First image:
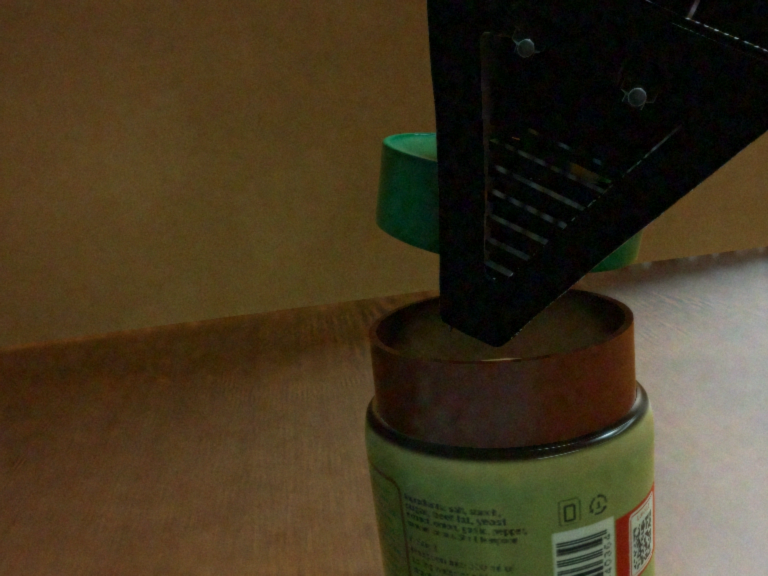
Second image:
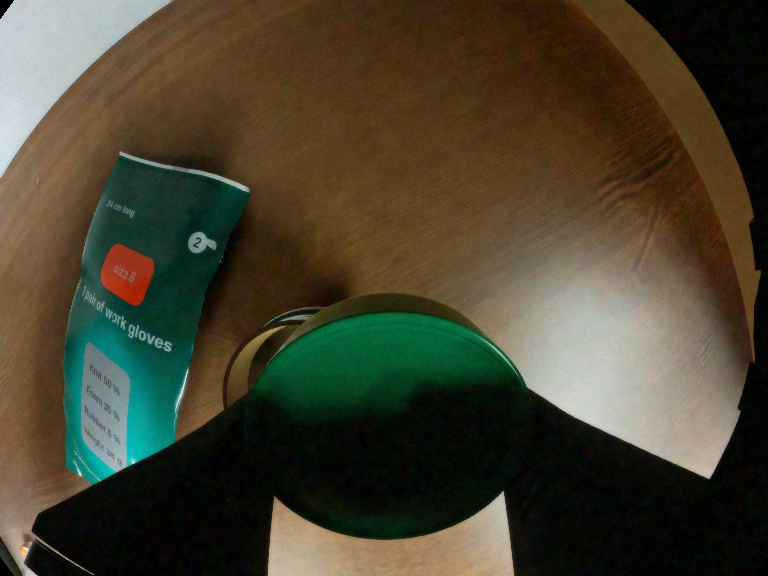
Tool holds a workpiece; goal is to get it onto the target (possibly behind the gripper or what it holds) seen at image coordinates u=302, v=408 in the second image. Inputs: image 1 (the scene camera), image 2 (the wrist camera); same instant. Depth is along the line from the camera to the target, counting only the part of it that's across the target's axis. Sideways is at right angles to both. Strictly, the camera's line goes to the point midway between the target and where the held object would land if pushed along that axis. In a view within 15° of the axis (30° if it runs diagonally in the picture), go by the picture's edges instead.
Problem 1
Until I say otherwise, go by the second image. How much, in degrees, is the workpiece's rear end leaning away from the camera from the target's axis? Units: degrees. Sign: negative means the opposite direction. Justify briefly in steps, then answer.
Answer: Leading end at x=387, y=410
20 mm back along its center line: x=390, y=457
If it were straight, that would be at x=389, y=440
The difference has a component of 16.5 px farther from the camera
At about 4.07 px/mm, that's 16.5 / 4.07 = 4.1 mm
Its rear end leans asin(4.1 / 20) = 12° that way, so its leading end points closer to the camera
Final answer: 12
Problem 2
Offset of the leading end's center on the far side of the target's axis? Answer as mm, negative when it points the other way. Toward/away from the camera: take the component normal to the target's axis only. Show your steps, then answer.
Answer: The second image: leading end at x=387, y=410, target at x=302, y=408
The first image: leading end at x=504, y=233, target at x=497, y=319
Let g be the gap along the axis, d the offset away from the second image's camera, and s the offset to the right in the second image
s ≈ 24.0 mm
In the second image it looks -13.1 mm out along the axis: 0.4 g + 0.88 d - 0.25 s = -13.1
In the first image it looks 21.8 mm out along the axis: 0.96 g - 0.17 d + 0.22 s = 21.8
Solving: g = 14.6 mm, d = -14.7 mm
Final answer: -14.7
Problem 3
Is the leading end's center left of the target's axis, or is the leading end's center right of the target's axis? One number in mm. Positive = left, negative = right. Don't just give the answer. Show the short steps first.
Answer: Leading end at x=387, y=410, target at x=302, y=408
Gap along the axis ≈ 14.5 mm
Pushed straight on, it lands at x=387, y=395
Its miss has a component of 75.1 px right
Scale that way ≈ 3.12 px/mm
Offset = 75.1 / 3.12 = 24.1 mm
Final answer: -24.1
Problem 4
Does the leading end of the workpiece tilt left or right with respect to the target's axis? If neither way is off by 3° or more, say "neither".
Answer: Left
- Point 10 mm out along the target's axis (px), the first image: x=494, y=276
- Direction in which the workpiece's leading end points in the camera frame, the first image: [-0.11, 0.95, 0.31]
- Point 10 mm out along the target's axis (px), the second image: x=294, y=418
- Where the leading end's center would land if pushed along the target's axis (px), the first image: x=507, y=288
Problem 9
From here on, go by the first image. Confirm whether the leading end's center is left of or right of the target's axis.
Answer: Right
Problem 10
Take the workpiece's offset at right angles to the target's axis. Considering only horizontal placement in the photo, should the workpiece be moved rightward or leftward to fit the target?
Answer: It should be moved leftward.
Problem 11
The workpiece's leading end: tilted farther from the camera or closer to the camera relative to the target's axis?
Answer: Farther
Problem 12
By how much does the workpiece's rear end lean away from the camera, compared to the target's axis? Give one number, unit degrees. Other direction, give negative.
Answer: -3
